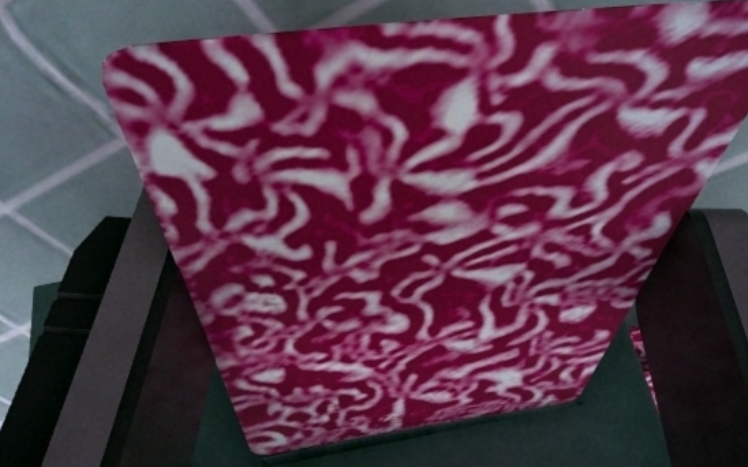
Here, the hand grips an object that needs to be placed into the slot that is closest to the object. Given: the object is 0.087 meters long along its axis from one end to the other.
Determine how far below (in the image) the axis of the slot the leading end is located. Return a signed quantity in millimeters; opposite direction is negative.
0.1

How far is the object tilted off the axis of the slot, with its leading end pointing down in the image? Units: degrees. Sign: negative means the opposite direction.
9

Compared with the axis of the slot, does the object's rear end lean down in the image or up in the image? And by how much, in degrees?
up, 9°

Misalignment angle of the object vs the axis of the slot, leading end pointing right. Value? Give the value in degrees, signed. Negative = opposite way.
-5
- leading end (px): [419, 427]
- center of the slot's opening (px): [422, 430]
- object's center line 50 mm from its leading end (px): [439, 273]
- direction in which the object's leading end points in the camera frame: [-0.01, 0.62, 0.79]

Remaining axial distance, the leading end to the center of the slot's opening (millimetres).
Unclear when looking along the axis: probably 1 to 16 mm. A side view would help.
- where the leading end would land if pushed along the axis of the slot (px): [420, 431]
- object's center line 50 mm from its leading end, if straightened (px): [401, 336]
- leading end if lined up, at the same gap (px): [421, 426]
